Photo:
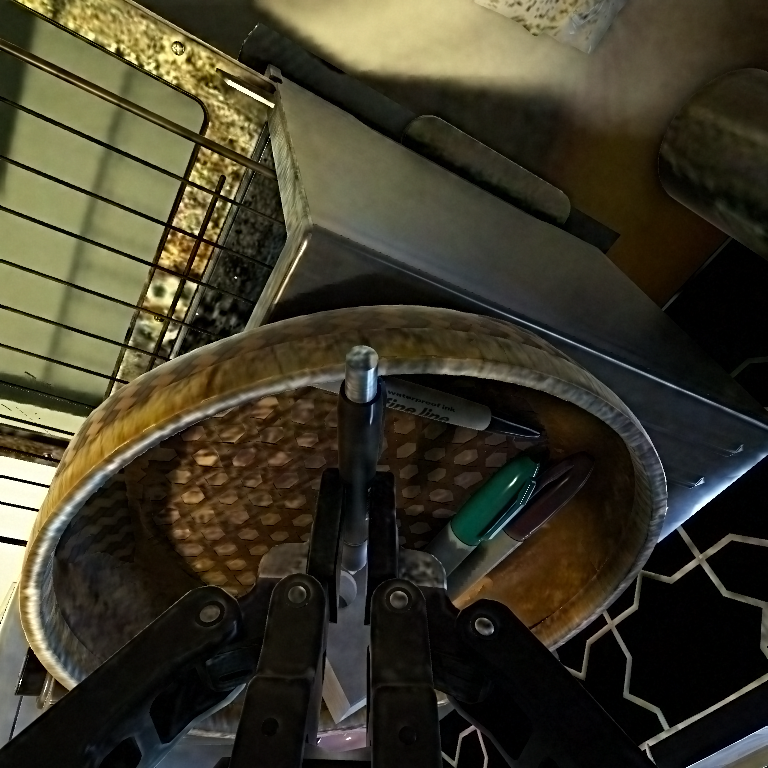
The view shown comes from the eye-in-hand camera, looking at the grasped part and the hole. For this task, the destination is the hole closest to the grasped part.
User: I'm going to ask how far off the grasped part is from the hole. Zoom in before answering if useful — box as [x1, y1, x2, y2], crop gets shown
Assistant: [280, 530, 380, 630]
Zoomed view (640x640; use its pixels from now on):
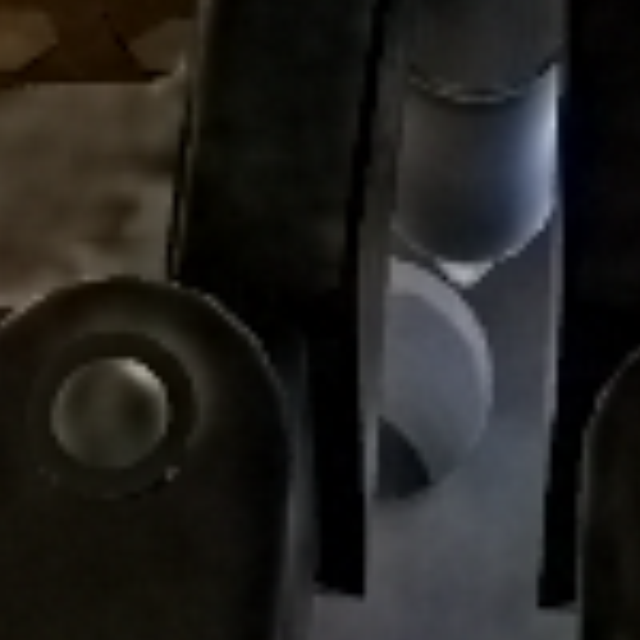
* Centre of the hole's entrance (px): (371, 377)
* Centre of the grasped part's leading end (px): (464, 265)
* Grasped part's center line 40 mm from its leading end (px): (474, 48)
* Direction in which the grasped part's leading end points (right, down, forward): [-0.06, 0.57, 0.82]
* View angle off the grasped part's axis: 16 degrees
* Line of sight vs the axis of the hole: 17 degrees
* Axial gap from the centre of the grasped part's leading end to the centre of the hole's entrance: 10 mm
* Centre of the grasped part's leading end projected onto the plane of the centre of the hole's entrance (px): (446, 313)

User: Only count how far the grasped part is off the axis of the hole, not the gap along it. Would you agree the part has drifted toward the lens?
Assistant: No

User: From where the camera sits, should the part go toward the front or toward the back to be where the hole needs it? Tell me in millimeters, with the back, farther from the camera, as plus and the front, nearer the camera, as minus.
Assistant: -6 mm

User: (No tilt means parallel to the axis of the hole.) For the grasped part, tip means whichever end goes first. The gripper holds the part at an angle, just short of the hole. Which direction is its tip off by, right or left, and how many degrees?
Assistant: Right, 5 degrees

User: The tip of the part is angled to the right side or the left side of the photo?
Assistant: It is angled to the right side.

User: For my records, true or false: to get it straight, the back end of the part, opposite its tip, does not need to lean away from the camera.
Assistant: False

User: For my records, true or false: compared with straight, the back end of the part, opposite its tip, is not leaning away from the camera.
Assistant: True

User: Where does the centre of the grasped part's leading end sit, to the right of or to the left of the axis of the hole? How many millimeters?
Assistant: Right, 3 mm

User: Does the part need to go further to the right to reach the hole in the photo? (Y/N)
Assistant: N
